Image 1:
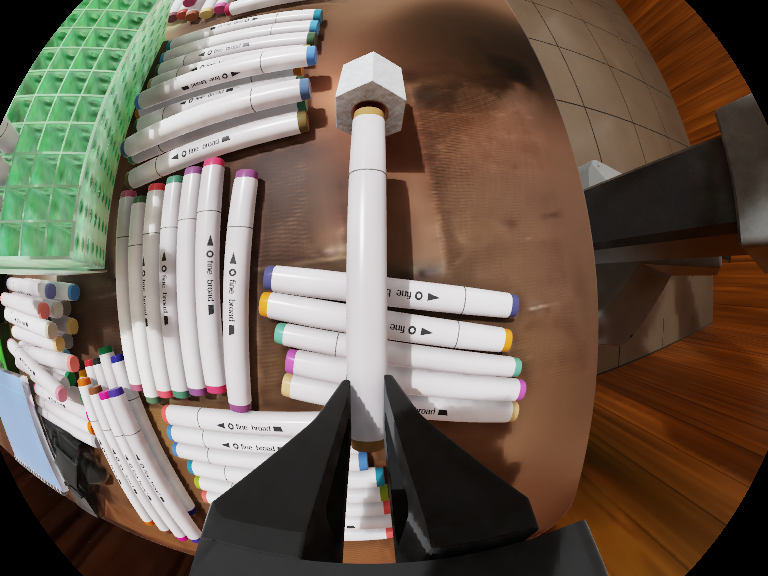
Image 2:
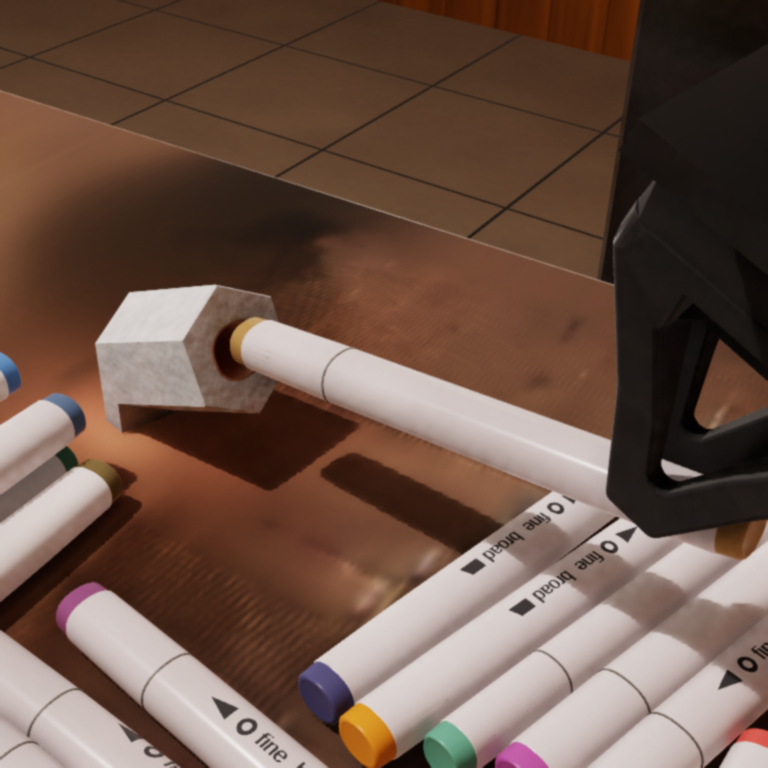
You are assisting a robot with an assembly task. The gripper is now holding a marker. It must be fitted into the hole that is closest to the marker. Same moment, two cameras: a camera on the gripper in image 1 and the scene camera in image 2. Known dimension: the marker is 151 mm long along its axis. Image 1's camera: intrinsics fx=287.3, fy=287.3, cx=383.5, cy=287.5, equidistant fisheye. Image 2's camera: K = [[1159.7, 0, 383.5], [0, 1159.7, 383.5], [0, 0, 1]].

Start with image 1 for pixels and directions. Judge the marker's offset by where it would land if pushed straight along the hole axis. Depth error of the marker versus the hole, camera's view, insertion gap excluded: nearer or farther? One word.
nearer
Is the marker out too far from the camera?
No
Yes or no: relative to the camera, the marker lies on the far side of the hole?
No
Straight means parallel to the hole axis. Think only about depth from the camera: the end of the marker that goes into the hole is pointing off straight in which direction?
Toward the camera
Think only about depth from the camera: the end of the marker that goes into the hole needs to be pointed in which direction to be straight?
Away from the camera
